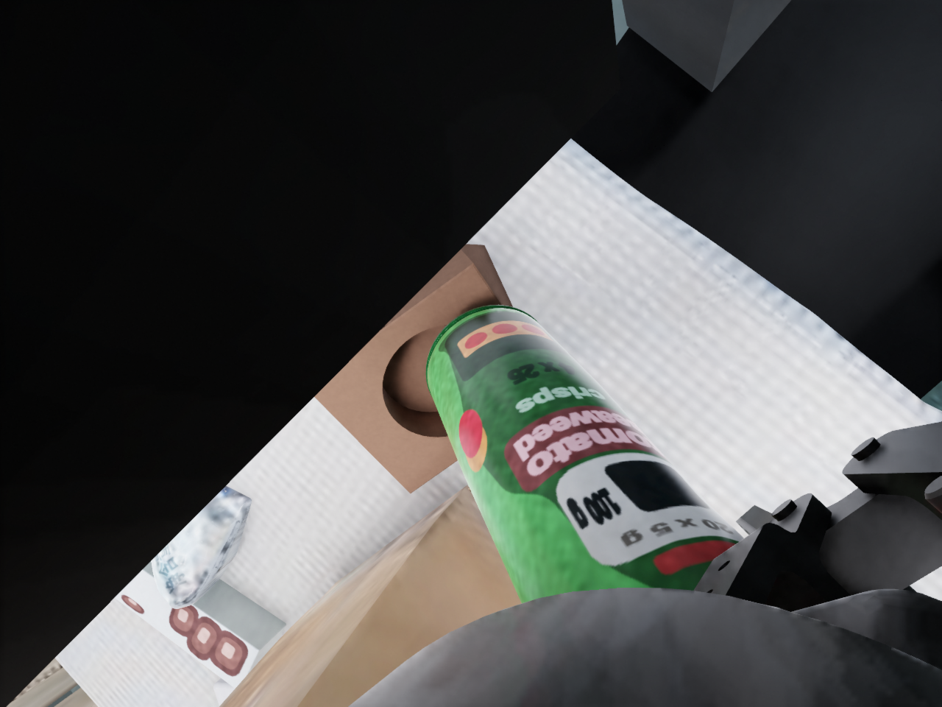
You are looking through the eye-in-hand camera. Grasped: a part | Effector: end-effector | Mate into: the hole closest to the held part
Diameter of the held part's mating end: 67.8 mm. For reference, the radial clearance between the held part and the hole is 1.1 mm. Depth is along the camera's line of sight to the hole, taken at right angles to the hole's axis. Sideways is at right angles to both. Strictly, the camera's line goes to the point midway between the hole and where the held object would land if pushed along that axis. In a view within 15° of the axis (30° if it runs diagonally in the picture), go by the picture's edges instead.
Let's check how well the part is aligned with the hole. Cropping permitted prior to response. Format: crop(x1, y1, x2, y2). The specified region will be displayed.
crop(200, 100, 690, 590)
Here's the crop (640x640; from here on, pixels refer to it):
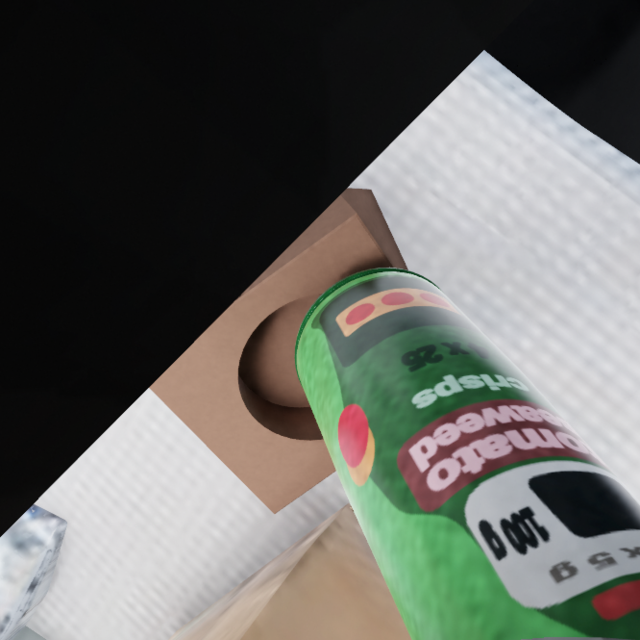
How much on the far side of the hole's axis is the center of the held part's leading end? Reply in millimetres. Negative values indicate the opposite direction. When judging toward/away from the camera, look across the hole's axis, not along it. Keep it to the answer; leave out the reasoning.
-6
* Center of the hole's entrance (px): (321, 370)
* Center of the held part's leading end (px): (376, 344)
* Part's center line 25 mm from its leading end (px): (394, 373)
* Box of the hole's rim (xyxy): [237, 293, 400, 440]
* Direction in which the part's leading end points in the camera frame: [-0.25, -0.41, 0.88]
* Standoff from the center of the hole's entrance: 13 mm
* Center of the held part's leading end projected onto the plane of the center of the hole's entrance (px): (367, 331)
